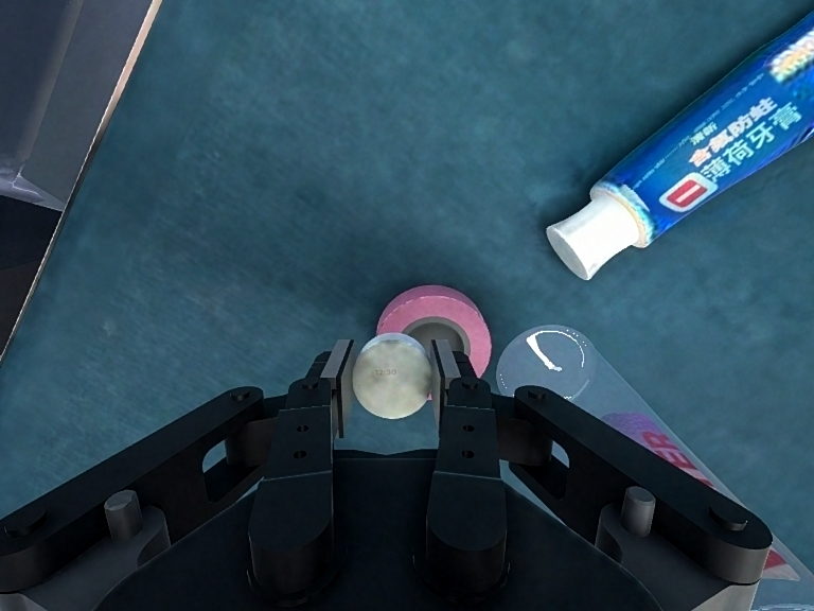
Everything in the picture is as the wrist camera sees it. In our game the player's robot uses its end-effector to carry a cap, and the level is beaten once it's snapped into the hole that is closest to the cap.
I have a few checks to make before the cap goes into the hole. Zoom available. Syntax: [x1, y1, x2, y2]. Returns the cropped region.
[210, 200, 480, 470]
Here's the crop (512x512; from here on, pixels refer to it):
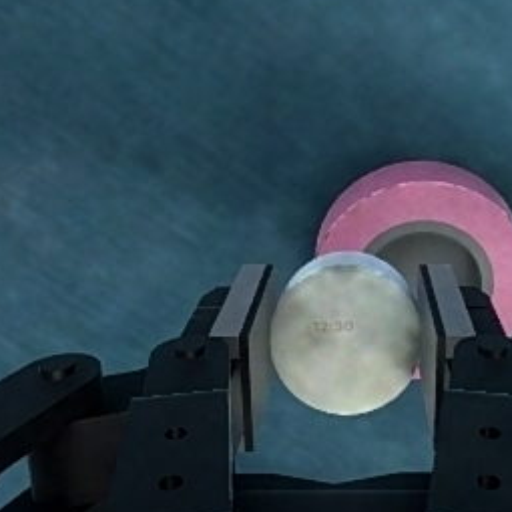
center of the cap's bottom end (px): (347, 319)
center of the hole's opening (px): (422, 286)
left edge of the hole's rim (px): (363, 289)
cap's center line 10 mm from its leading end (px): (346, 331)
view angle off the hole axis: 28°
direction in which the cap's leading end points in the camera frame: [-0.01, -0.09, 1.00]
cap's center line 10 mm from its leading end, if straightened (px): (346, 344)
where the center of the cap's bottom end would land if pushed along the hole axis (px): (351, 249)
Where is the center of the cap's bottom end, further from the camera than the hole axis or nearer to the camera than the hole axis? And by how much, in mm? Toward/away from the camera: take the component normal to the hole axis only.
12.6 mm nearer
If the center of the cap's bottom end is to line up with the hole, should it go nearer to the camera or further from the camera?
further
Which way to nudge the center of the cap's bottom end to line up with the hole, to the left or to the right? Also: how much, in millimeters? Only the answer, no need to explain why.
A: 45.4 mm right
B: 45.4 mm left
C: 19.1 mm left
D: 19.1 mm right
D
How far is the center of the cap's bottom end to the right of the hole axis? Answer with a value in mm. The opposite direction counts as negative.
-19.1
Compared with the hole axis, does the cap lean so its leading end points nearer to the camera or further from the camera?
further
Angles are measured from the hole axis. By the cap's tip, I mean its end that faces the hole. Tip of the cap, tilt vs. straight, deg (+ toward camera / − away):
-16°
